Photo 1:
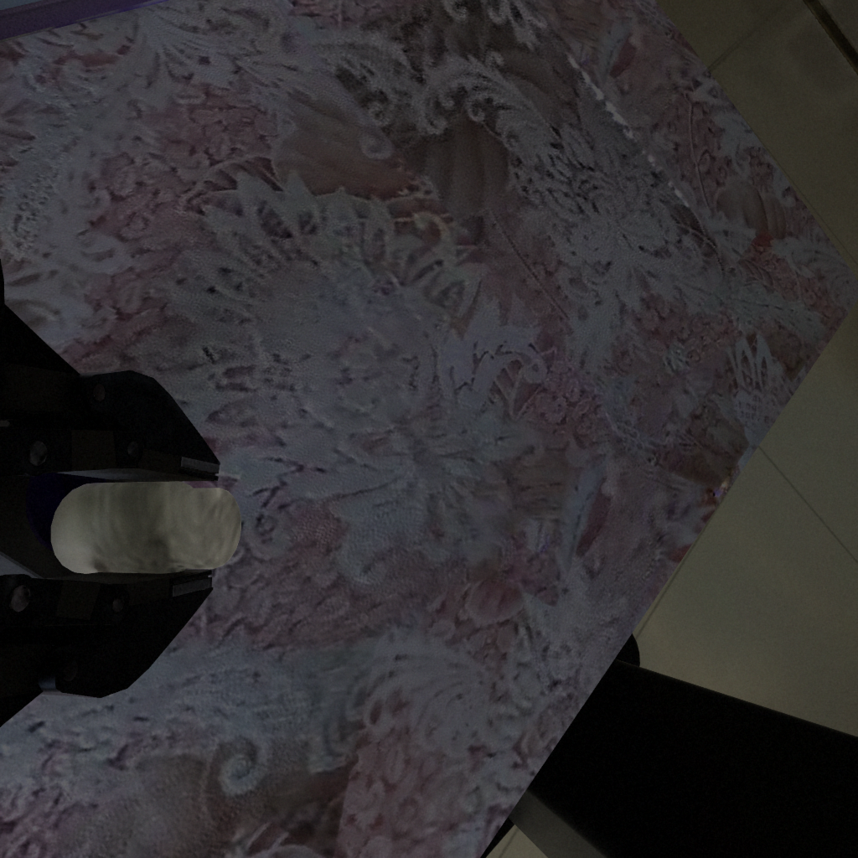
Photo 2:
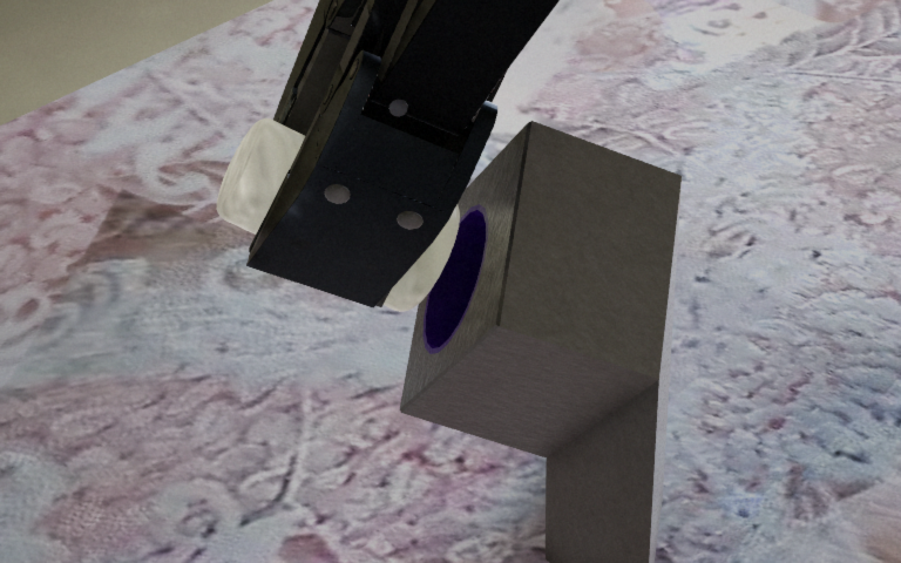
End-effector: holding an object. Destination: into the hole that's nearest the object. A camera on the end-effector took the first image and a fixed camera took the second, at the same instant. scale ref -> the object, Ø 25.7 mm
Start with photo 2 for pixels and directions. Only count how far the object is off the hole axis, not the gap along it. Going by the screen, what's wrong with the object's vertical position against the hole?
It's high

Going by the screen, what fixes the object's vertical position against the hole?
Bring it lower

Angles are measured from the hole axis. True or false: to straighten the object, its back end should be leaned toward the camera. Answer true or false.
false

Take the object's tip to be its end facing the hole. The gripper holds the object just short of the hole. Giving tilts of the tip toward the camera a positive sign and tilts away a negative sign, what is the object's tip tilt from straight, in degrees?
-2°

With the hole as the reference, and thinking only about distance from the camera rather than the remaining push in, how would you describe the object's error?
Further from the camera than the target
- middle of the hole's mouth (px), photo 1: (70, 497)
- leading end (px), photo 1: (86, 527)
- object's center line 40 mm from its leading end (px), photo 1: (209, 527)
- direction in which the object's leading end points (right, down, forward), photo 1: [-0.98, 0.04, 0.21]
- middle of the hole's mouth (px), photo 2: (454, 279)
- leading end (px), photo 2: (430, 256)
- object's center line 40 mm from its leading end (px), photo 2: (256, 173)
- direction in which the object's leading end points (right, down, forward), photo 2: [0.86, 0.41, 0.31]
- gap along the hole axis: 3.9 mm
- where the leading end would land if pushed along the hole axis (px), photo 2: (447, 262)
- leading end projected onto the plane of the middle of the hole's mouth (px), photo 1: (74, 528)

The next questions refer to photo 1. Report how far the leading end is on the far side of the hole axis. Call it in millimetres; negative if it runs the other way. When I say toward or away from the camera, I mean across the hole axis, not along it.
1.9

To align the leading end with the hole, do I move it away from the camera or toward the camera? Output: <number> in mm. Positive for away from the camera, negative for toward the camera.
-1.9
